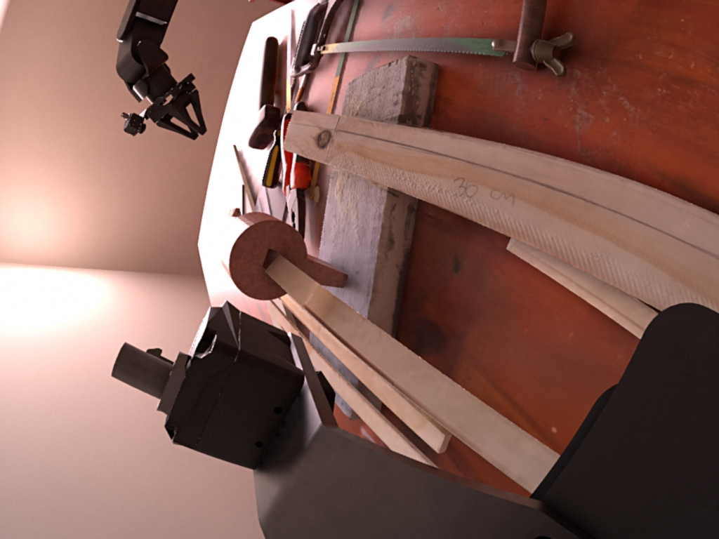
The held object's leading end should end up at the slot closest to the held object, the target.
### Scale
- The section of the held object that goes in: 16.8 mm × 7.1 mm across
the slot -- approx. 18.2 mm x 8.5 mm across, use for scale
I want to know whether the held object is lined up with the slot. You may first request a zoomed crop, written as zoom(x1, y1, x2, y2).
zoom(240, 200, 340, 300)
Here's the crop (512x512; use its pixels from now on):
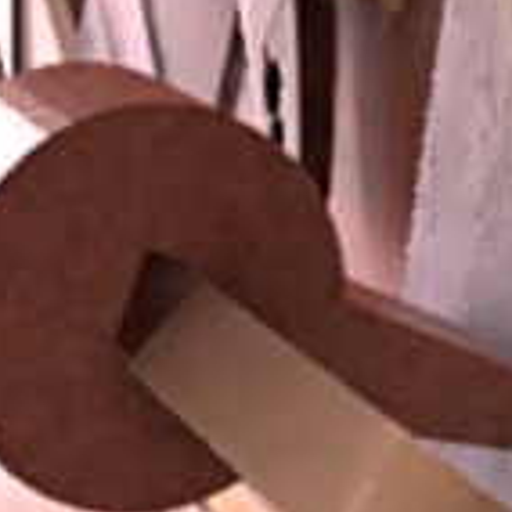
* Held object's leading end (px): [176, 332]
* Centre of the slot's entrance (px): [151, 316]
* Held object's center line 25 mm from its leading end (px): [254, 399]
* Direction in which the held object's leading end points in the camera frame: [-0.60, -0.36, 0.72]
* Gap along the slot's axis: 0.6 mm
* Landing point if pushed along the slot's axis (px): [175, 331]
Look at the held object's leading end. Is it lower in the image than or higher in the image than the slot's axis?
Lower
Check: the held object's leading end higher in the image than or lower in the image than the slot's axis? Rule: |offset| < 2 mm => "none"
Lower
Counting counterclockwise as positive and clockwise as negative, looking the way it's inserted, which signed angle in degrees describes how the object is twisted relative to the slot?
-28°
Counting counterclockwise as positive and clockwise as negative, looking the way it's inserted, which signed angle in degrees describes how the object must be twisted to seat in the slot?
28°
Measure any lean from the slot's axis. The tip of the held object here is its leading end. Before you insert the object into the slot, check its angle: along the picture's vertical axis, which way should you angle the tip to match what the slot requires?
Down
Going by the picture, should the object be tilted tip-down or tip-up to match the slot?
tip-down
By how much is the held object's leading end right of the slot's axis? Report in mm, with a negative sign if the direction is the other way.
+3.3
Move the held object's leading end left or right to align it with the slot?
Left
